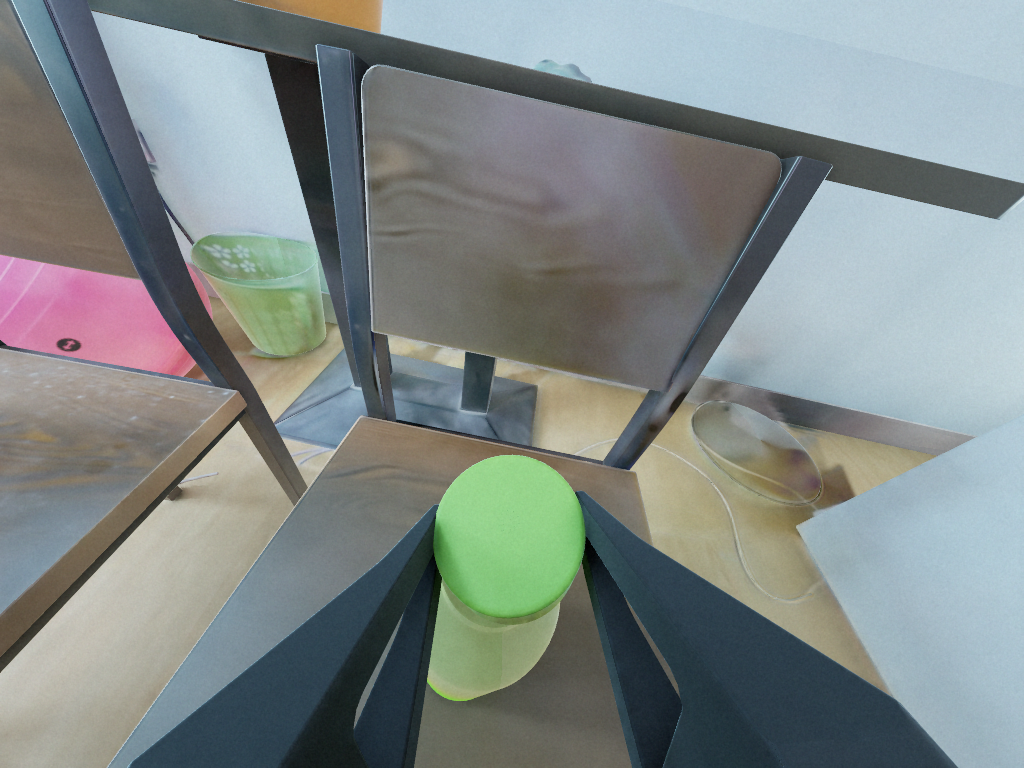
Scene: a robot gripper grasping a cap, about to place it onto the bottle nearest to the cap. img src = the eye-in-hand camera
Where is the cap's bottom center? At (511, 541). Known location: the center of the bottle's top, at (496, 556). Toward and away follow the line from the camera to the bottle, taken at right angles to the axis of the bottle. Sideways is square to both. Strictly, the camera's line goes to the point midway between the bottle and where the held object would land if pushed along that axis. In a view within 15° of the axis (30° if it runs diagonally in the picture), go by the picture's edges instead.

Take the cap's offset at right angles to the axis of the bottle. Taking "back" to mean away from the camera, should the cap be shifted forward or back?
forward

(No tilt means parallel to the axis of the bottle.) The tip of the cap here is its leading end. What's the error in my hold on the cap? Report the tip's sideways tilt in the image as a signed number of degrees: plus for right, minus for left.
10°

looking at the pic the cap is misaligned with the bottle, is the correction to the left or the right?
to the left

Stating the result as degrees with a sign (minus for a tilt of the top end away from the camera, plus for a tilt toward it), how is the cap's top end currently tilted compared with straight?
+9°

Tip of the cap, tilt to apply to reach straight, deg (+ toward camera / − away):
9°

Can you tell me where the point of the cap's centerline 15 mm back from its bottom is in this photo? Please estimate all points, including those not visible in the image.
(509, 528)

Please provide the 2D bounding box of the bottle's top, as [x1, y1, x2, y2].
[440, 502, 551, 628]

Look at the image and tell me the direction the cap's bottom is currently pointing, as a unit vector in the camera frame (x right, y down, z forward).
[0.05, 0.68, 0.73]

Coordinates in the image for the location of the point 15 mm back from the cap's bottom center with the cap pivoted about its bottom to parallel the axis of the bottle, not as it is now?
(519, 525)

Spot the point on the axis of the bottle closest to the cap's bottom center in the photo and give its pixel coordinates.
(499, 551)

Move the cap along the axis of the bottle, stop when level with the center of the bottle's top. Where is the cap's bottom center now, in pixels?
(508, 547)
